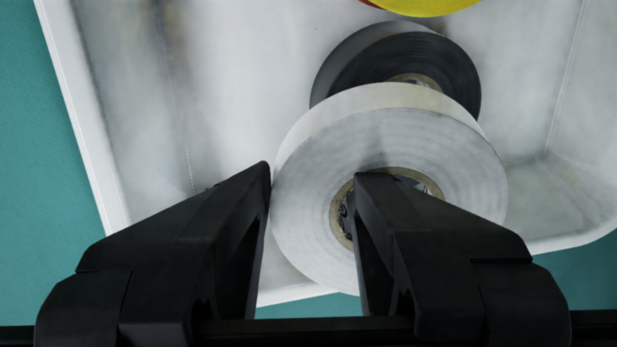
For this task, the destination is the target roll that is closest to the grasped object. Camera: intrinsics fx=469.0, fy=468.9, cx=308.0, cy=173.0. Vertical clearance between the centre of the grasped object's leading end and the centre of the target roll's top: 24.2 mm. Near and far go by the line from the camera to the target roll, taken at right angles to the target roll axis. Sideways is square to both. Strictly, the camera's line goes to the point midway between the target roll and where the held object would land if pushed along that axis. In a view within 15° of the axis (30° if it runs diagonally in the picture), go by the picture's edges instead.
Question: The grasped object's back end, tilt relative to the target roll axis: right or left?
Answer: left
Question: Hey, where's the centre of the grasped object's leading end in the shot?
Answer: (380, 182)
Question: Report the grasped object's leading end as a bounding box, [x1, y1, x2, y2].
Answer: [274, 82, 489, 261]
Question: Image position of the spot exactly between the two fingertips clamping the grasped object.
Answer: (307, 187)
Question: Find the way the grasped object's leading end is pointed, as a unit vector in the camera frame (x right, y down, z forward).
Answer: [0.01, -0.55, 0.84]
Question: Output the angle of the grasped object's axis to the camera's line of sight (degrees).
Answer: 35 degrees
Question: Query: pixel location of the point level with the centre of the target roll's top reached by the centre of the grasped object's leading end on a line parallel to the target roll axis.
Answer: (359, 151)
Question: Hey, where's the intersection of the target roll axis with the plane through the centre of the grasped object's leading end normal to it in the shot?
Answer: (430, 146)
